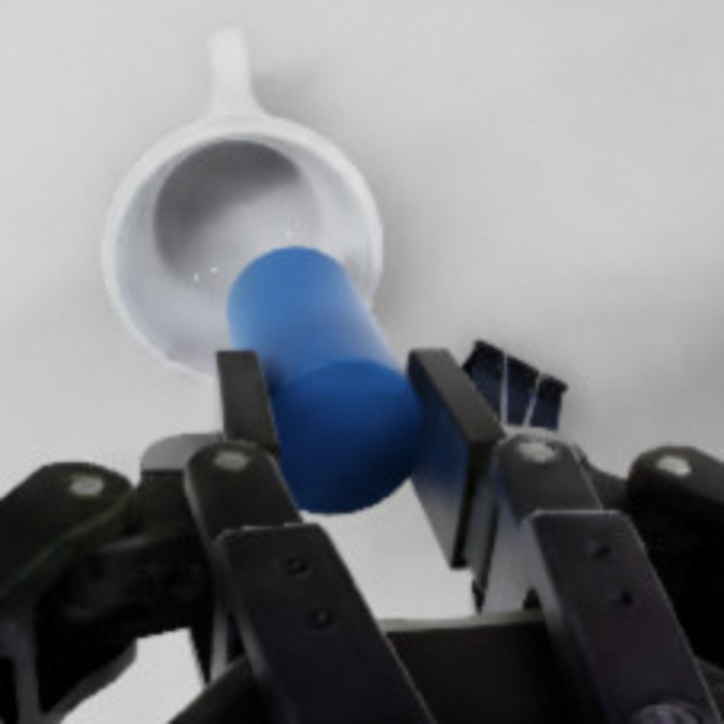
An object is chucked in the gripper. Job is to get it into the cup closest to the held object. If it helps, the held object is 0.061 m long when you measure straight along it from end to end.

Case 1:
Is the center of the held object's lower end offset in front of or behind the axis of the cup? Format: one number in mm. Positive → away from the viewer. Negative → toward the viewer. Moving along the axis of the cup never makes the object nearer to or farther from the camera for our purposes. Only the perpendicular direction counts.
11.7

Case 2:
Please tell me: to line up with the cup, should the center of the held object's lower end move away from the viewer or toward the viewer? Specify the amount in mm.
11.7 mm toward

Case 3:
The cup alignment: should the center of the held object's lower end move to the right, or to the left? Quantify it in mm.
6.6 mm left

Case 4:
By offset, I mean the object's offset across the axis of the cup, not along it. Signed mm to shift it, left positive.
6.6 mm

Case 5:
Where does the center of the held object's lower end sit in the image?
(292, 309)

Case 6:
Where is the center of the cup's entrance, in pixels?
(246, 263)

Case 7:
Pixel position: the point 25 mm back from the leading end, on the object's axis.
(309, 354)

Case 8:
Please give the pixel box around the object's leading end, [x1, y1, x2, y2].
[225, 245, 358, 370]

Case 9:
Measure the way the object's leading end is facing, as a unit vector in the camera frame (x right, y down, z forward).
[-0.01, -0.34, 0.94]

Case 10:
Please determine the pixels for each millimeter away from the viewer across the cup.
4.3

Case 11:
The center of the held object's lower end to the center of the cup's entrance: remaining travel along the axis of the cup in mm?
5.3 mm

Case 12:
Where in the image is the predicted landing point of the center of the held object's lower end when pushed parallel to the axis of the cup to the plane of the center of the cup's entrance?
(289, 301)

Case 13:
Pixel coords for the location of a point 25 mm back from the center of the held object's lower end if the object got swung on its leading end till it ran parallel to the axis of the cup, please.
(307, 352)
